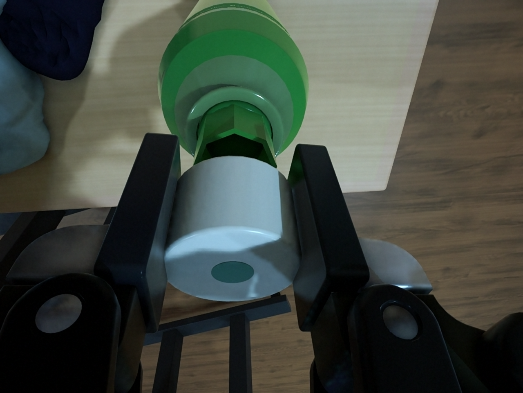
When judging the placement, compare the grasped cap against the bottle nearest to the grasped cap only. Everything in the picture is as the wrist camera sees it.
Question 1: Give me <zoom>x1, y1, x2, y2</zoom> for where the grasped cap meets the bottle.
<zoom>80, 60, 340, 320</zoom>
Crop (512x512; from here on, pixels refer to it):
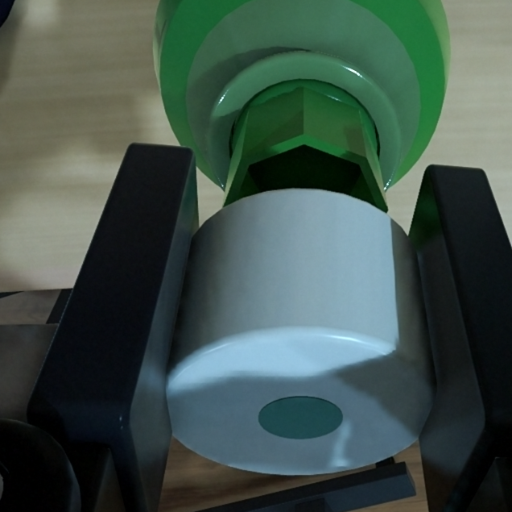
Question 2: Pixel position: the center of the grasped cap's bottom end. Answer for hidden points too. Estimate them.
[303, 274]
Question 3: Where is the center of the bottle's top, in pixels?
[305, 211]
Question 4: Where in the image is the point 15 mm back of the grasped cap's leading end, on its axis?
[301, 373]
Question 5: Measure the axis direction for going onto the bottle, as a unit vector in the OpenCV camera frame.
[-0.07, -0.62, 0.78]
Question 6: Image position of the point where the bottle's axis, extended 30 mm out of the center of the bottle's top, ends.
[306, 359]
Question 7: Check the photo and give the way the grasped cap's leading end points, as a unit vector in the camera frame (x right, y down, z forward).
[-0.05, -0.74, 0.67]
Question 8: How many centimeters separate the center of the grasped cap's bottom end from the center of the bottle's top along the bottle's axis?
1.52 cm
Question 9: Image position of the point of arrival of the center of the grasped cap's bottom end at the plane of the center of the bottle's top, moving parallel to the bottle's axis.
[303, 210]
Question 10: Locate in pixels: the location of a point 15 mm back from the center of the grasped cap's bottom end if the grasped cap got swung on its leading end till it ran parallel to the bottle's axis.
[303, 359]
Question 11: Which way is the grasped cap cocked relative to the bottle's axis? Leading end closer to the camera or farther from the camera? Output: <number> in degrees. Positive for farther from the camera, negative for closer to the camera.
-9
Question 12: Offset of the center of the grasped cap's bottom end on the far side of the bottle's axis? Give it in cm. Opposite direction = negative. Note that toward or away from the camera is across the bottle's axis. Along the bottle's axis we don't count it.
-0.01
